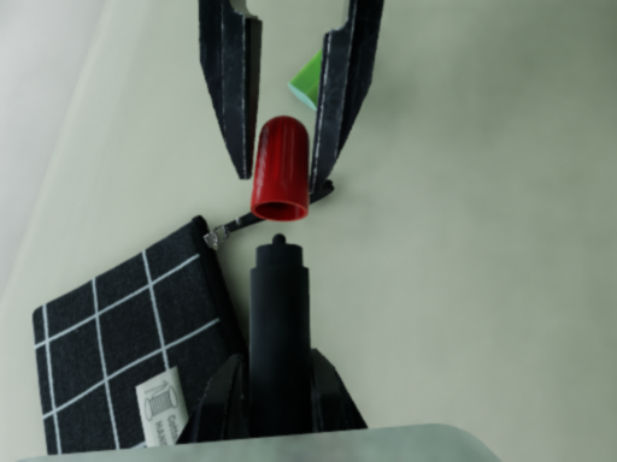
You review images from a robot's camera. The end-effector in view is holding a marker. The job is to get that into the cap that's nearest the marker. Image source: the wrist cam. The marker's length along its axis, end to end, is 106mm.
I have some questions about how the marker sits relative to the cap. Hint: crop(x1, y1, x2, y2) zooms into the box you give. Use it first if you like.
crop(160, 170, 400, 410)
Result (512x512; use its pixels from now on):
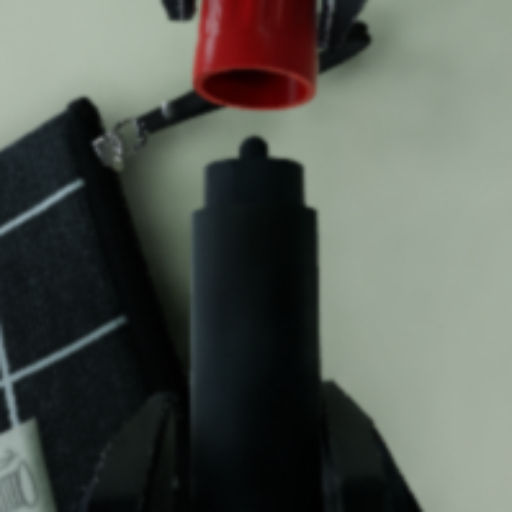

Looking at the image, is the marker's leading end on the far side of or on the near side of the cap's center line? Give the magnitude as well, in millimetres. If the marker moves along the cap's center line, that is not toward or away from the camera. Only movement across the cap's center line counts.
0 mm
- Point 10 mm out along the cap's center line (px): (250, 149)

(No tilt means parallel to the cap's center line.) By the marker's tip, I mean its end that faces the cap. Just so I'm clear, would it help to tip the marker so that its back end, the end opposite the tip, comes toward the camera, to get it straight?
Yes

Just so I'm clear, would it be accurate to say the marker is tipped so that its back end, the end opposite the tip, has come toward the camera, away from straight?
No
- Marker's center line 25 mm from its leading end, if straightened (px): (242, 298)
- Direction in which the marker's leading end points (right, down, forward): [-0.03, -0.96, 0.27]
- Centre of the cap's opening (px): (254, 89)

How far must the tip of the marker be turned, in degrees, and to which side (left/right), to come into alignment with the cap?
4 degrees, right

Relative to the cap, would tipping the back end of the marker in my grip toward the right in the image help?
No
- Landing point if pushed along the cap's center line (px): (256, 89)
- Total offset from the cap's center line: 0 mm
